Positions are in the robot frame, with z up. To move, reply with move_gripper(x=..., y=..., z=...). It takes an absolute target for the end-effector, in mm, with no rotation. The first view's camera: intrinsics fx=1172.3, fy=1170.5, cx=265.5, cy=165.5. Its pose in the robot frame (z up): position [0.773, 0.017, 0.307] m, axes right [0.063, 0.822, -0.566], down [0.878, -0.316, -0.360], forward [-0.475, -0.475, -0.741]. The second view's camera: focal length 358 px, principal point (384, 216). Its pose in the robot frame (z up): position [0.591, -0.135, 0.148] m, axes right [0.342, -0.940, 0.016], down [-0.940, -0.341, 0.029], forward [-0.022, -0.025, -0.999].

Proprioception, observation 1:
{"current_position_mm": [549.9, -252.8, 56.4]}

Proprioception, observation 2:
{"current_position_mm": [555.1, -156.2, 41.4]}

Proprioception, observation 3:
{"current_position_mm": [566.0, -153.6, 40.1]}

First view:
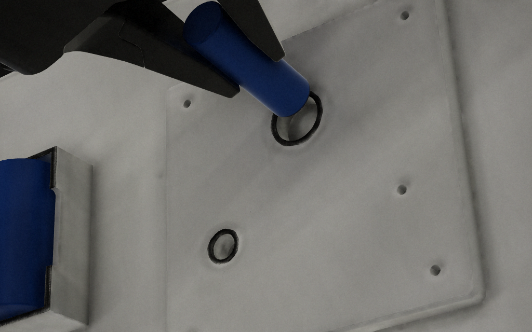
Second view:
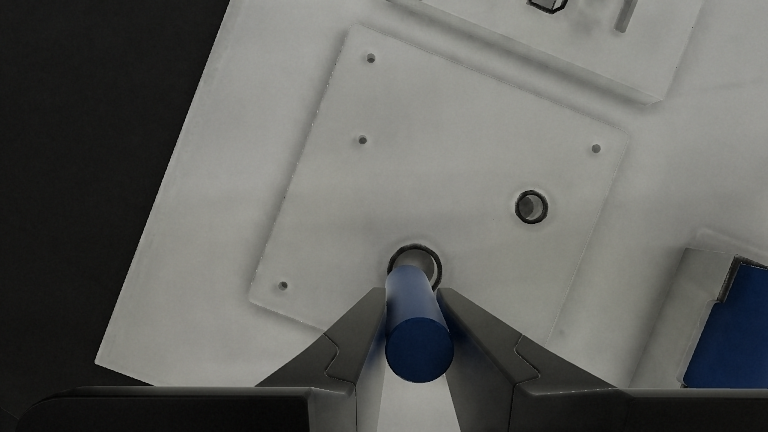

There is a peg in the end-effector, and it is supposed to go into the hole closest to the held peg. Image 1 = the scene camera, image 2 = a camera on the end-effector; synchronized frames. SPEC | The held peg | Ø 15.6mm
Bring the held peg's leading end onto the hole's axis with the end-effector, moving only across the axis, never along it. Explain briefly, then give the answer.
Now at [566.0, -153.6, 40.1]
Move by [4.9, -1.8, 0.0]
x: 566.0 + 4.9 = 570.9
y: -153.6 - 1.8 = -155.4
z: 40.1 + 0.0 = 40.1
Answer: move_gripper(x=570.9, y=-155.4, z=40.1)
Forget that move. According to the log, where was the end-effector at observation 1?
[549.9, -252.8, 56.4]
